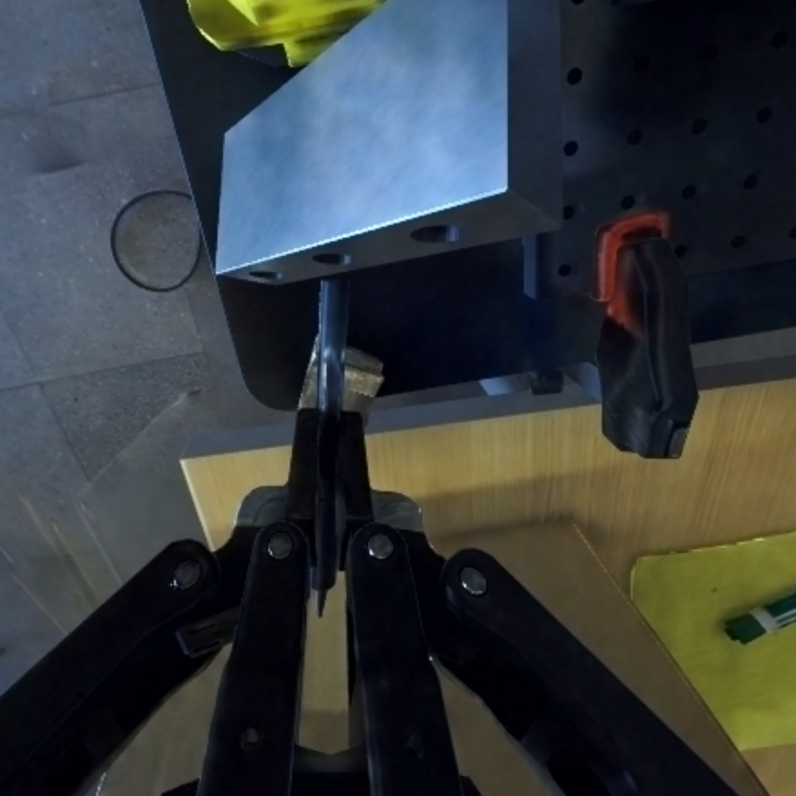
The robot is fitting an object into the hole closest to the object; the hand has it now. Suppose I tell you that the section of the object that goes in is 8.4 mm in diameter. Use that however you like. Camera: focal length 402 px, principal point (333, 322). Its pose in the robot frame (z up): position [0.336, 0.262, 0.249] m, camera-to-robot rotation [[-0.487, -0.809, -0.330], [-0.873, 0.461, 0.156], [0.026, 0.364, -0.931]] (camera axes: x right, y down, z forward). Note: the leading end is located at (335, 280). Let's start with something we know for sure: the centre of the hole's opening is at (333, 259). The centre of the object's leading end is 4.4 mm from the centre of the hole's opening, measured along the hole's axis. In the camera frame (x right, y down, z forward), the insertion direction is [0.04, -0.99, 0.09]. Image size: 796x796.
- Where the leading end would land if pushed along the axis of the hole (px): (335, 266)
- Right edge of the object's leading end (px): (349, 281)

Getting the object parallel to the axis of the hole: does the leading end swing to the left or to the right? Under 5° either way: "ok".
ok
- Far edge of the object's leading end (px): (335, 279)

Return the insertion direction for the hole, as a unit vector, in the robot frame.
[0.76, -0.48, -0.45]
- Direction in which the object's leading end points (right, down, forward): [0.05, -0.99, -0.14]
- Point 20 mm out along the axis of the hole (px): (330, 330)

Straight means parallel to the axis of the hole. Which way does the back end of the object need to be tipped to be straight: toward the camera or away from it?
The back end needs to be tipped toward the camera.

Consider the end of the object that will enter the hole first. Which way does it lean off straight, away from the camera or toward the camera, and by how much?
Toward the camera, 14°
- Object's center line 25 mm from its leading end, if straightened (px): (332, 364)

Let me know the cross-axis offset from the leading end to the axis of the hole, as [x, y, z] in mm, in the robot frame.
[3.6, -0.9, 7.1]

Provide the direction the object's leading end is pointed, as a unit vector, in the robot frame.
[0.82, -0.52, -0.23]

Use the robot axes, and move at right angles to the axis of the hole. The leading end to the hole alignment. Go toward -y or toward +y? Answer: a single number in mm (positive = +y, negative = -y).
-0.9

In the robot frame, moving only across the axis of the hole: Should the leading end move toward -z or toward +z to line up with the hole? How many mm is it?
Can't tell exactly from this view: probably between 1.0 mm -z and 9.0 mm +z. I'd look again from closer, or from another side.
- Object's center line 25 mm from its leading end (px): (331, 362)

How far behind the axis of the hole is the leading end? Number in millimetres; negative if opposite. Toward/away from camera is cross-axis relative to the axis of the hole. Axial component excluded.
7.9
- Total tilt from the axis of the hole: 14°
